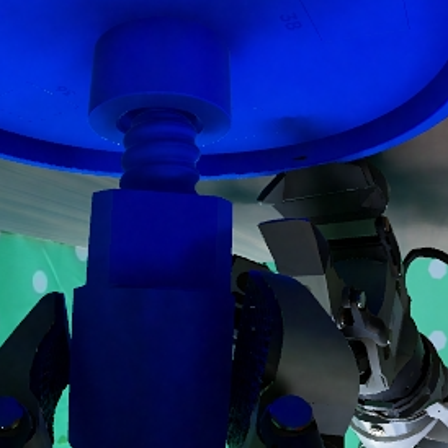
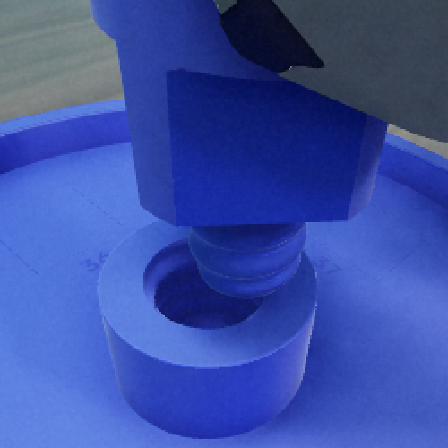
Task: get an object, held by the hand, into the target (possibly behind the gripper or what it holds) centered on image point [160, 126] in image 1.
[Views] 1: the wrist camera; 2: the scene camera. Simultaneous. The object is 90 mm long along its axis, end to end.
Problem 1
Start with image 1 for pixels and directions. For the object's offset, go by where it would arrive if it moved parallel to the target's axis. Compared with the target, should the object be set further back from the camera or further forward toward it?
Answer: Further back
